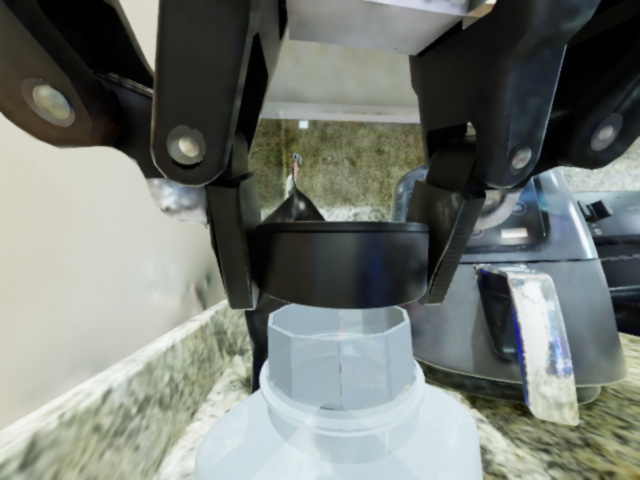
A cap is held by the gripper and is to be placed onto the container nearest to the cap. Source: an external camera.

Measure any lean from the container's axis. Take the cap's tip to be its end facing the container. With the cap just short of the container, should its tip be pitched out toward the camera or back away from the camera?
Out toward the camera
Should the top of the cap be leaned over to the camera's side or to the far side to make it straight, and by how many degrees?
To the far side, 6 degrees.
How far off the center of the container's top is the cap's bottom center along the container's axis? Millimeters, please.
12 mm
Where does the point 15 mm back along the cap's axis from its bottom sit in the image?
[337, 237]
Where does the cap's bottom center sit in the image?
[337, 280]
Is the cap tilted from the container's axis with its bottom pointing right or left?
left
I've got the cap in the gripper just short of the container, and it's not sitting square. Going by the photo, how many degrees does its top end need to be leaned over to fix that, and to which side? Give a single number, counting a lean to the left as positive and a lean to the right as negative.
3°
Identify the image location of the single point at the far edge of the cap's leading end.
[336, 266]
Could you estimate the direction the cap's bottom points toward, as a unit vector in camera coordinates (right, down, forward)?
[0.00, 1.00, 0.03]
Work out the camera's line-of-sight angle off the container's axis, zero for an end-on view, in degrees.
75°
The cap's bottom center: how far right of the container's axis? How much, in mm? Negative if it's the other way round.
1
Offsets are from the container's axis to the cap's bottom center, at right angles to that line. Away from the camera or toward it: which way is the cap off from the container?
toward
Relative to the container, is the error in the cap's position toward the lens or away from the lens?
Toward the lens
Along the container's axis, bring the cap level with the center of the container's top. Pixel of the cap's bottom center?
[339, 314]
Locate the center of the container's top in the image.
[336, 311]
